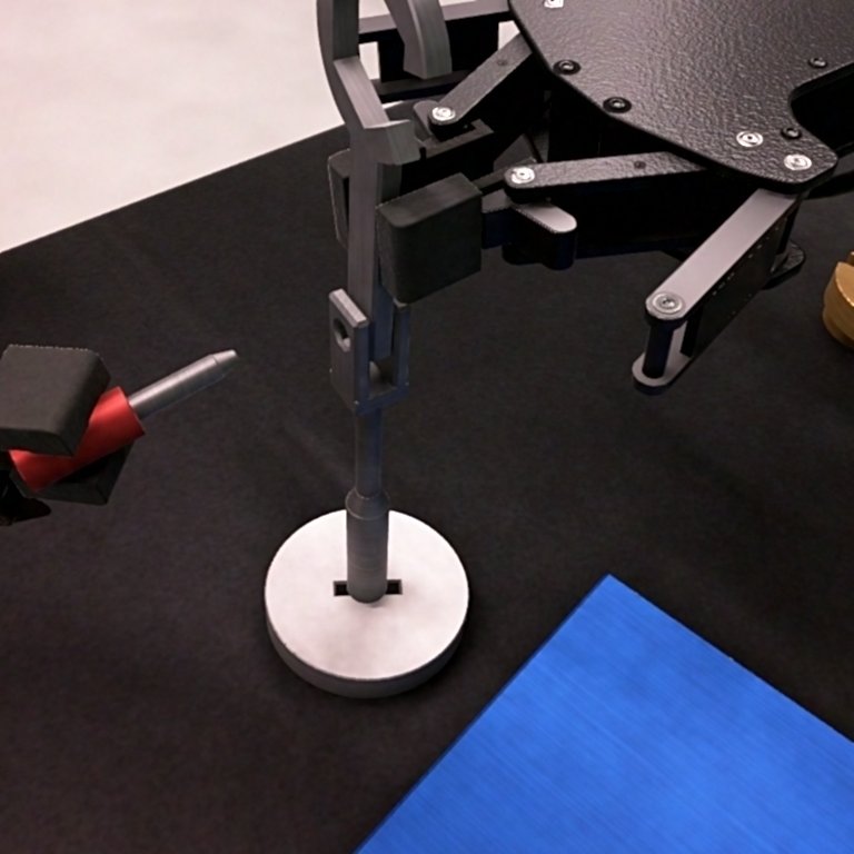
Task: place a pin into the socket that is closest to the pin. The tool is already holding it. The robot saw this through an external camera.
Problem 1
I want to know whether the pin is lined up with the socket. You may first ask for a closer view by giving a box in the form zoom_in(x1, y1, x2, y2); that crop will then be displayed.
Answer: zoom_in(60, 150, 440, 530)
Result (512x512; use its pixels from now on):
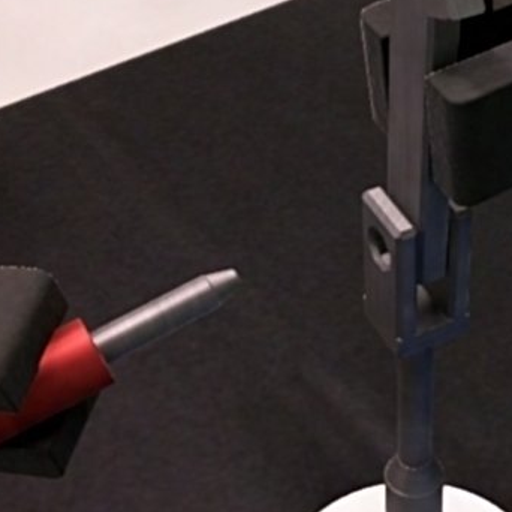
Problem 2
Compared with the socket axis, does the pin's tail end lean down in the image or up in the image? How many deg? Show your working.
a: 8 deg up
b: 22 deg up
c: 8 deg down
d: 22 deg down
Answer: Leading end at (238, 277)
30 mm back along its center line: (41, 378)
If it were straight, that would be at (28, 349)
The difference has a component of 32.3 px down in the image
At about 7.5 px/mm, that's 32.3 / 7.5 = 4.3 mm
Its tail end leans asin(4.3 / 30) = 8° that way, so its leading end points up in the image
Answer: c
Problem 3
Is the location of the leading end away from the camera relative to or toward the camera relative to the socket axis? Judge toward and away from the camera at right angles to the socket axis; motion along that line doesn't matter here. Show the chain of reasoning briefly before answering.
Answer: Leading end at (238, 277), socket at (379, 248)
Gap along the axis ≈ 22.3 mm
Pushed straight in, it lands at (378, 228)
Its miss has a component of 5.5 px toward the camera
Scale that way ≈ 2.26 px/mm
Offset = 5.5 / 2.26 = 2.4 mm
Answer: Toward
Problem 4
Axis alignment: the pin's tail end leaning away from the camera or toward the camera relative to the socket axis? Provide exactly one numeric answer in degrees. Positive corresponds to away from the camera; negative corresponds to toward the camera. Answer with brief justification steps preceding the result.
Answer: If it were straight, the pin would be seen about 76° from end-on
It's seen about 83° from end-on
Its tail end leans 83 - 76 = 7° away from the camera, so its leading end points toward the camera
Answer: 7
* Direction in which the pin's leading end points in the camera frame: [0.84, -0.48, 0.26]
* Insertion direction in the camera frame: [0.86, -0.35, 0.38]
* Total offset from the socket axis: 3.7 mm
